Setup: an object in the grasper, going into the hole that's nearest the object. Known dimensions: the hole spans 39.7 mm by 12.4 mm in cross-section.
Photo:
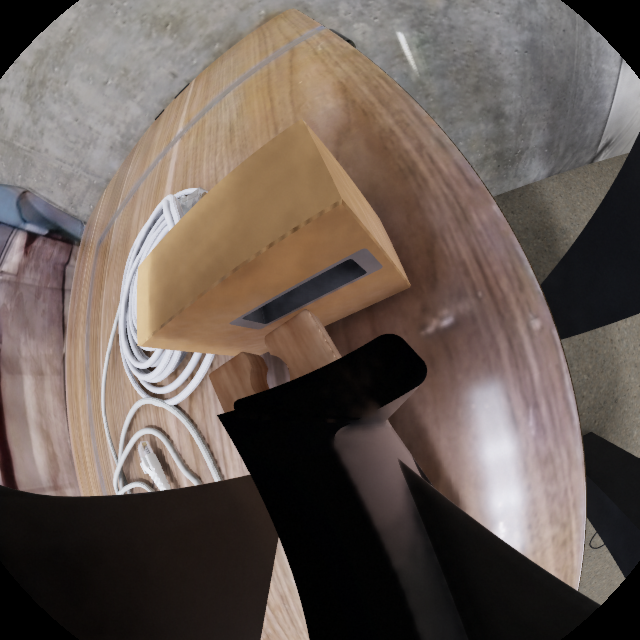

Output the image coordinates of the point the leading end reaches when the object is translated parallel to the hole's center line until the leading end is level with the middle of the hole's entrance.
(255, 318)
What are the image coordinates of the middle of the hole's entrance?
(301, 296)
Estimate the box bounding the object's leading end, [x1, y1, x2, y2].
[206, 306, 317, 375]
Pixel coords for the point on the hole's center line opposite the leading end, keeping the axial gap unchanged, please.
(309, 325)
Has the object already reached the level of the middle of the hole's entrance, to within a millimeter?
No
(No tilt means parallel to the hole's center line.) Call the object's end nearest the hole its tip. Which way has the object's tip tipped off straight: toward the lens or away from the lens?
Away from the lens, by 3°.
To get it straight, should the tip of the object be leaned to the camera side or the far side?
Lean it 3° to the camera side.
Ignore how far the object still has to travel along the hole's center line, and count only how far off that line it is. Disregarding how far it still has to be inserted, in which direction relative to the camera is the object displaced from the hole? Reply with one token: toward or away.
away
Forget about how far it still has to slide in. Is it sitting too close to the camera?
No
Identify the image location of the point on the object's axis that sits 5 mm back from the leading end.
(268, 359)
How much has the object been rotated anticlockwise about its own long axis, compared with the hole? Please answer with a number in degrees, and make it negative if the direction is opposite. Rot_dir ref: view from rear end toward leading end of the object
-14
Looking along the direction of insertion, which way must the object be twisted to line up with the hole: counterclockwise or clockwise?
counterclockwise
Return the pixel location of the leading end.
(261, 345)
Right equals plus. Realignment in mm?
15.6 mm
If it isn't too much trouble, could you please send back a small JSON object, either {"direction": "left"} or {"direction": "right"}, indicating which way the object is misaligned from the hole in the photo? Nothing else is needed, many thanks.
{"direction": "left"}
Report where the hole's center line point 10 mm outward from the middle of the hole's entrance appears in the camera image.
(310, 326)
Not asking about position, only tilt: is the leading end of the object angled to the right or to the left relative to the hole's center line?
Left
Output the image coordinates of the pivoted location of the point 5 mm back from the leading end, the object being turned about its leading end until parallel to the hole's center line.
(264, 360)
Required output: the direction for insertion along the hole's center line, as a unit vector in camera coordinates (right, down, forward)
[-0.27, -0.91, 0.32]
